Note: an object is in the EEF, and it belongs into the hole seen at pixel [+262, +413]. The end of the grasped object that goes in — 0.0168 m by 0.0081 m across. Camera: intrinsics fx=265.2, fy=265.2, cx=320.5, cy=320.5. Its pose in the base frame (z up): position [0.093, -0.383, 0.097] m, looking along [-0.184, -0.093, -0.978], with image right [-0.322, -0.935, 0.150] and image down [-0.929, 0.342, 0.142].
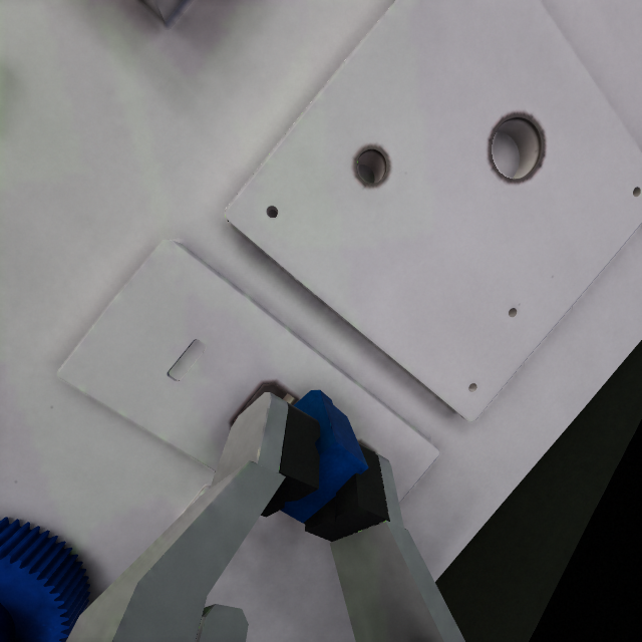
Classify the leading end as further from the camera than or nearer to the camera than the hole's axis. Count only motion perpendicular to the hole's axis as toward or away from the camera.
nearer
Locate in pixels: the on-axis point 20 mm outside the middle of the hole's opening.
(256, 452)
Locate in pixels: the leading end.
(304, 410)
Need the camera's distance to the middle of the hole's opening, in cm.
9.2 cm
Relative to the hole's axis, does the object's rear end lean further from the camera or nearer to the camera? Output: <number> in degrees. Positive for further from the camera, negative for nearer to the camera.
+11
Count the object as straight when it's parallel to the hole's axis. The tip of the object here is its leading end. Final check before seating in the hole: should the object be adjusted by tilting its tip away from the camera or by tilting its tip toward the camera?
It should be adjusted by tilting its tip 11° away from the camera.
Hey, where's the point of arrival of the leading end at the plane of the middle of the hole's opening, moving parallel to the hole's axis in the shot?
(303, 404)
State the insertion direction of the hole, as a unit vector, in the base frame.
[0.00, 0.00, -1.00]
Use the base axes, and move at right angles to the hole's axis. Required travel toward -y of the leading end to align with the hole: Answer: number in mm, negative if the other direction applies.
-13.1
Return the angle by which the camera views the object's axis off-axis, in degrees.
38°
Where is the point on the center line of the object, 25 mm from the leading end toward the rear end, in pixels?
(318, 480)
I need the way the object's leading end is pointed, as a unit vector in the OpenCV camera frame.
[-0.19, -0.33, 0.93]
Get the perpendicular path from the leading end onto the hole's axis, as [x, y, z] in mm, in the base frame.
[2.6, 13.1, 0.0]
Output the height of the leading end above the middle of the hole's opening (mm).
3.6 mm
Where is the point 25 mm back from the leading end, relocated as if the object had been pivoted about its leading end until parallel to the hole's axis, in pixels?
(314, 463)
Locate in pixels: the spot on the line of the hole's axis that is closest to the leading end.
(261, 418)
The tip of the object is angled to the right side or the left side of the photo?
It is angled to the left side.
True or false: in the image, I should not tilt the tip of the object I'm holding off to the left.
True
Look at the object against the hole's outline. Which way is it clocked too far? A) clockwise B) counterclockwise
A
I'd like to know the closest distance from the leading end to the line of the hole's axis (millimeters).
13.4 mm
